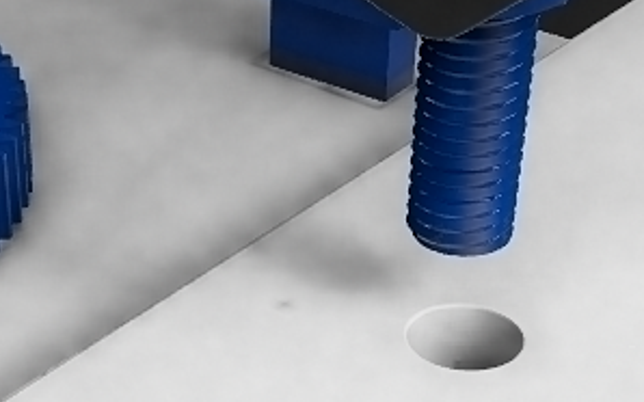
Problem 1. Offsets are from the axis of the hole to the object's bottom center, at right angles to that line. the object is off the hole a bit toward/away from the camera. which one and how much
away, 2 mm

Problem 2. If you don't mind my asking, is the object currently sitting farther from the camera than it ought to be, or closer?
farther

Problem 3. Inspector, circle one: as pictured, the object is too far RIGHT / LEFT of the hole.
Left
